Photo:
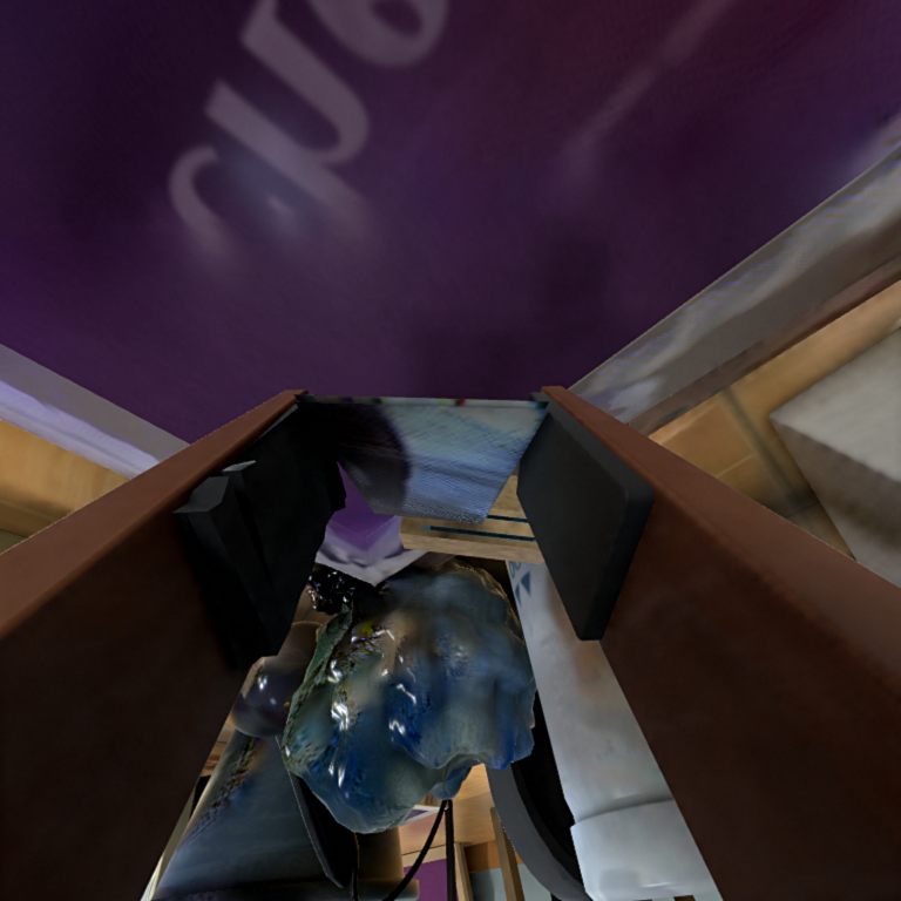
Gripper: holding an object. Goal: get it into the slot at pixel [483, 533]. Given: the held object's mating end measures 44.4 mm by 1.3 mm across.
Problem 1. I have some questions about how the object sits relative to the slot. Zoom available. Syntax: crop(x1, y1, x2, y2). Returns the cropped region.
crop(240, 230, 620, 610)
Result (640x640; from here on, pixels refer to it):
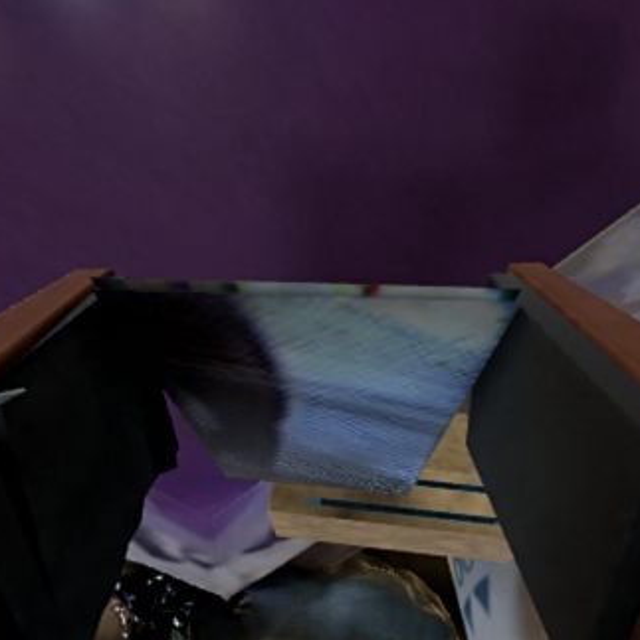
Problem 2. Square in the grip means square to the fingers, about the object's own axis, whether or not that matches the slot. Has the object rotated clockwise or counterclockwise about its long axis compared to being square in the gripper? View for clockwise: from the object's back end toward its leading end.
Clockwise
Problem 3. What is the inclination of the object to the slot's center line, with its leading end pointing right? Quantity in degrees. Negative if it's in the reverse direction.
-2
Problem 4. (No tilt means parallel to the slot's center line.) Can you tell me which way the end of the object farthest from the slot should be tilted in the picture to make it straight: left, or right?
Left
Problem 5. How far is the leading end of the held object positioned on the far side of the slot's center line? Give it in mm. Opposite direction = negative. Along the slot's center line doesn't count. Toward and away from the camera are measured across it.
0.4
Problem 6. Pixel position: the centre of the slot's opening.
(410, 511)
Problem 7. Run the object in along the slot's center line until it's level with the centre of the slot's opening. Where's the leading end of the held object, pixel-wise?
(318, 489)
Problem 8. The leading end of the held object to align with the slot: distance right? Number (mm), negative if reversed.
23.5
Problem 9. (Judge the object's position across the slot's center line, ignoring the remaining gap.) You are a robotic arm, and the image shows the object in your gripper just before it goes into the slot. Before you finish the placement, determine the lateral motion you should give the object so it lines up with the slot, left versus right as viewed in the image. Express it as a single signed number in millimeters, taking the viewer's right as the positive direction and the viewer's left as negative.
+23.5 mm
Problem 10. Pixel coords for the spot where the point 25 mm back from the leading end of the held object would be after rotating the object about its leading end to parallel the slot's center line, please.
(316, 447)
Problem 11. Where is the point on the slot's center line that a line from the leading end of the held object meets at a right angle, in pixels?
(412, 508)
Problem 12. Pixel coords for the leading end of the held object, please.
(318, 485)
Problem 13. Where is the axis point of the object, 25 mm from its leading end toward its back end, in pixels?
(317, 458)
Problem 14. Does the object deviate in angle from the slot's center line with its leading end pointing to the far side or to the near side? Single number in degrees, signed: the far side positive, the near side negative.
5
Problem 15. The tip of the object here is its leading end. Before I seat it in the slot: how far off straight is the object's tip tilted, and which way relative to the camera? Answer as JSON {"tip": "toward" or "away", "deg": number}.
{"tip": "away", "deg": 5}
